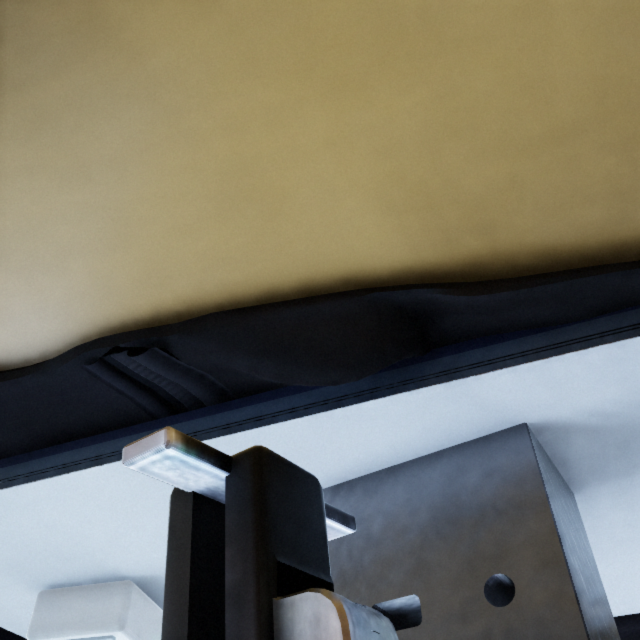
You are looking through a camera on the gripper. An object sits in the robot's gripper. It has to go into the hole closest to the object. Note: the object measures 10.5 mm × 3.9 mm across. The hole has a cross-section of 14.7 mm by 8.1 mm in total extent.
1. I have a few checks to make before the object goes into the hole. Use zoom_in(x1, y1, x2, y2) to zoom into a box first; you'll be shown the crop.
zoom_in(320, 390, 570, 640)
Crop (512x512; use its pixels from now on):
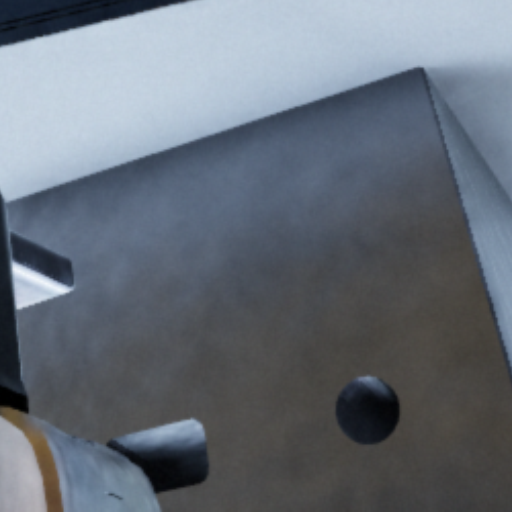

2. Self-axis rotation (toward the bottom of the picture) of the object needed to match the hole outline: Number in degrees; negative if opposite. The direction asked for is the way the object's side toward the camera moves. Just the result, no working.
1

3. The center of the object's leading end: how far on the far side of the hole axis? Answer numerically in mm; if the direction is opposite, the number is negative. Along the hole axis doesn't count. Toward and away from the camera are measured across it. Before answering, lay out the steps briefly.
Leading end at (35, 287), hole at (155, 460)
Gap along the axis ≈ 45.4 mm
Pushed straight in, it lands at (212, 417)
Its miss has a component of 29.1 px nearer to the camera
Scale that way ≈ 7.03 px/mm
Offset = 29.1 / 7.03 = 4.1 mm
Final answer: -4.1

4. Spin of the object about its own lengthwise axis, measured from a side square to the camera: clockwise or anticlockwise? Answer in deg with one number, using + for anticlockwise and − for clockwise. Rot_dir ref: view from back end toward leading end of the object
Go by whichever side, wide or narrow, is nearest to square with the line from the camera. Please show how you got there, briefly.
Across its leading end, its midline runs from (33, 270) to (37, 305)
Square to the camera, that would run from (42, 270) to (28, 305)
So it's rolled about 36° anticlockwise
Final answer: 36

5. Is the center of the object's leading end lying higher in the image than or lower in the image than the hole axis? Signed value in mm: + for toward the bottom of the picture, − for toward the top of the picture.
-8.4

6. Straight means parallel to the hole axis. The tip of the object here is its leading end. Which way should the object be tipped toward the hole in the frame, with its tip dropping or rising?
dropping

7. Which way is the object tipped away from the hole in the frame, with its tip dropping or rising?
rising

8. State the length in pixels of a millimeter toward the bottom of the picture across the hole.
8.0

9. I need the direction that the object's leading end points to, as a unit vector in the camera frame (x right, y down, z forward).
[0.54, 0.46, 0.70]

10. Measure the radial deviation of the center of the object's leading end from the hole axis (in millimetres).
9.4
